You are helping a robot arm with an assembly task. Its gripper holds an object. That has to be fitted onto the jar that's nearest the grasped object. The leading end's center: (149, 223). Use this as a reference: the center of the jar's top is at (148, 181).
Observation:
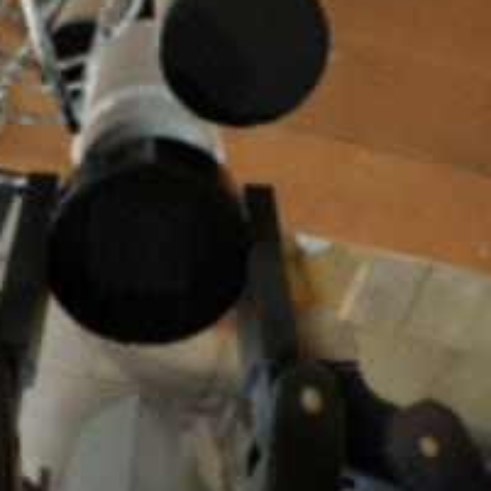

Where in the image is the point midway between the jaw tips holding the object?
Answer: (149, 193)
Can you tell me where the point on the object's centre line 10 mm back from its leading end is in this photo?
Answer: (149, 251)
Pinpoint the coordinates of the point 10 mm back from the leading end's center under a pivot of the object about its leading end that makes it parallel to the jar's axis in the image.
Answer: (149, 252)
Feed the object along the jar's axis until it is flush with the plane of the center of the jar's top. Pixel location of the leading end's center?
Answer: (148, 175)
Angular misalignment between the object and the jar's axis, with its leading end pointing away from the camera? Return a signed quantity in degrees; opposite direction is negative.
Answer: 1
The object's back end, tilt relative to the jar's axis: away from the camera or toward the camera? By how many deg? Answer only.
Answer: 1 degree toward
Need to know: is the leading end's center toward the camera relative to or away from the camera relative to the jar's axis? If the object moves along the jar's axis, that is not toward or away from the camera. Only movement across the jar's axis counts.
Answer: toward
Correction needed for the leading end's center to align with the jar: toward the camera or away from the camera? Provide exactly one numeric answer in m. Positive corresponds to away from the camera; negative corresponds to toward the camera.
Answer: 0.002
